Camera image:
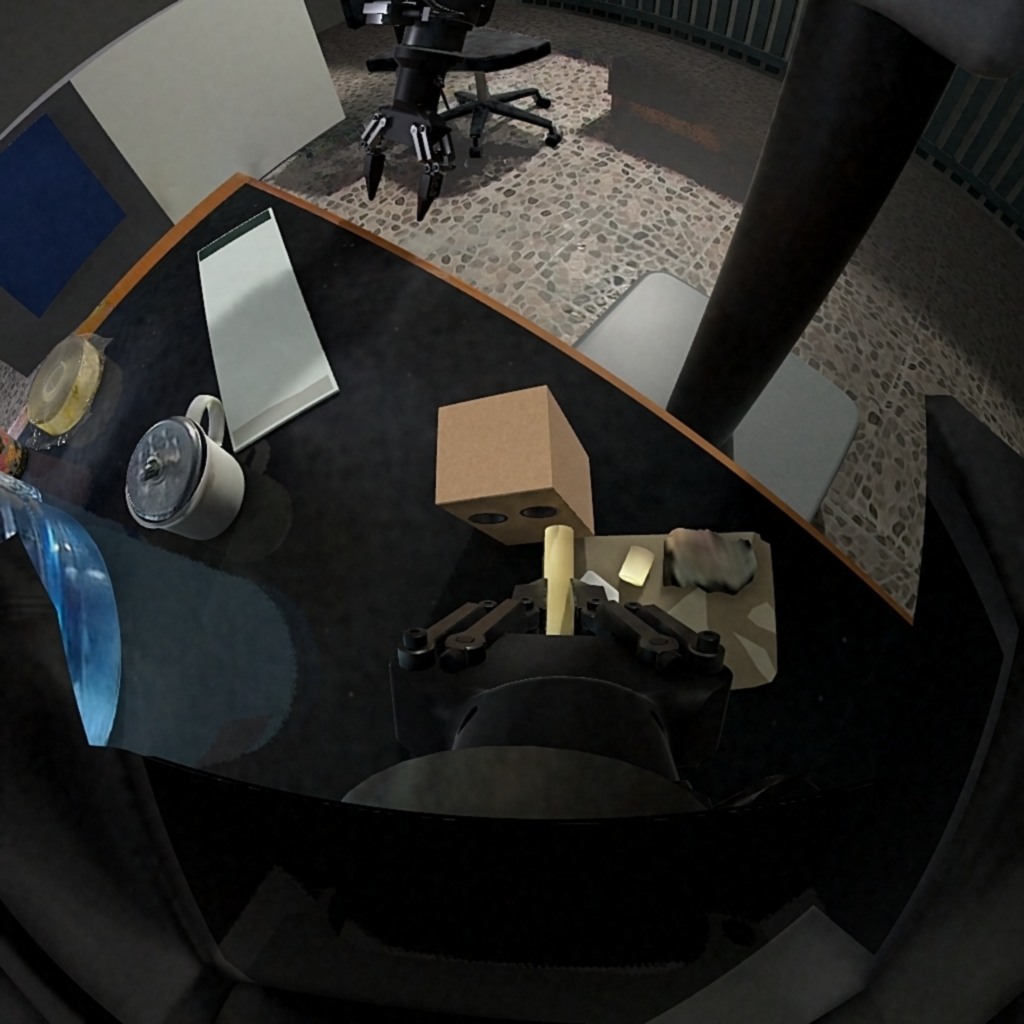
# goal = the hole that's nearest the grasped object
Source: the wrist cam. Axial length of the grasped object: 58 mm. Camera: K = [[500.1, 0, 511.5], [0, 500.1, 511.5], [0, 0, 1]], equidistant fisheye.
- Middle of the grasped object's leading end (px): (559, 530)
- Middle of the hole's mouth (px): (540, 512)
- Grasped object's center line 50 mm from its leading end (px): (558, 631)
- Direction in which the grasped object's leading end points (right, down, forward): [0.04, -0.91, 0.40]
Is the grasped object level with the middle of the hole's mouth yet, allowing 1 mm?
No
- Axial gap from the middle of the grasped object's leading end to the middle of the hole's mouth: 10 mm
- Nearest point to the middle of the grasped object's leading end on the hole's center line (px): (541, 531)
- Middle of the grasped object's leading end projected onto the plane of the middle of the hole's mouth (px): (558, 511)
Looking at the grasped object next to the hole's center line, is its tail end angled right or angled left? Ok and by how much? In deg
Left, 3 degrees
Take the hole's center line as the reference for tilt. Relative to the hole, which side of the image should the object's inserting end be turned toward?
Left
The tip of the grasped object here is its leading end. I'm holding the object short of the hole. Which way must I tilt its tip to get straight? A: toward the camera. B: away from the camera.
A
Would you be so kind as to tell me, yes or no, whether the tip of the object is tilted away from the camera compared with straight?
Yes
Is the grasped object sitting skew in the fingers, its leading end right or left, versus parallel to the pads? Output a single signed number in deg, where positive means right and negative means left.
0
